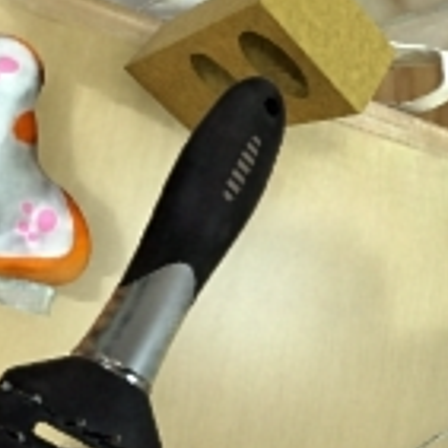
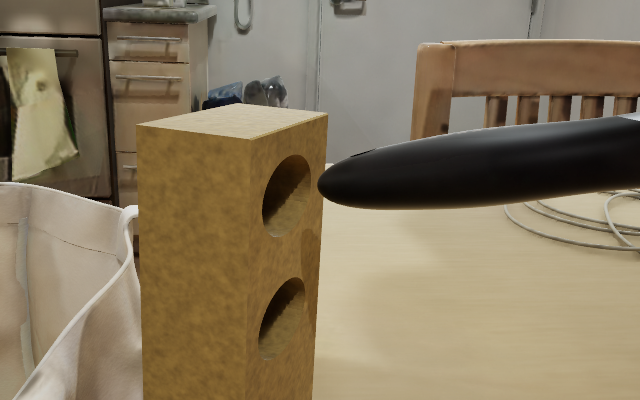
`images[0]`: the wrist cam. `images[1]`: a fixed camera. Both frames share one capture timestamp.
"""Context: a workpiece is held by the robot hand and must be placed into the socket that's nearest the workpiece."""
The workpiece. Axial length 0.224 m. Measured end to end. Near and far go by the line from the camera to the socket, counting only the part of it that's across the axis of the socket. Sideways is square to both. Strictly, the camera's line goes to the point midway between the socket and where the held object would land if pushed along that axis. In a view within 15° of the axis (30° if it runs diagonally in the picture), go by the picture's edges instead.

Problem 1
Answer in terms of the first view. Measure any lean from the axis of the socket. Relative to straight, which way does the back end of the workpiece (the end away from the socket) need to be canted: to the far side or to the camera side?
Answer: Far side
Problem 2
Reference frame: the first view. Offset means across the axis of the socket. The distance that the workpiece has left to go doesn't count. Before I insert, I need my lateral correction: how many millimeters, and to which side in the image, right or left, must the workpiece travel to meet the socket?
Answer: 3.1 mm, left
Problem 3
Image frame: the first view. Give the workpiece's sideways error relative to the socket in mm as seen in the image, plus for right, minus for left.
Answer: +3.1 mm
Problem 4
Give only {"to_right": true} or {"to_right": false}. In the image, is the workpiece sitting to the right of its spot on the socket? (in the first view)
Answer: {"to_right": true}
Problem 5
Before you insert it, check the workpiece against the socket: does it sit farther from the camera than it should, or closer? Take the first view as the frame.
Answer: Closer
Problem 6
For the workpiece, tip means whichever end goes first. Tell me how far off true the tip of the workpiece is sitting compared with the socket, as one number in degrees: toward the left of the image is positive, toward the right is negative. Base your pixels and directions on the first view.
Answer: 6°
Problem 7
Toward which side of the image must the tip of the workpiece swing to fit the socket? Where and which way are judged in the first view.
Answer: Right
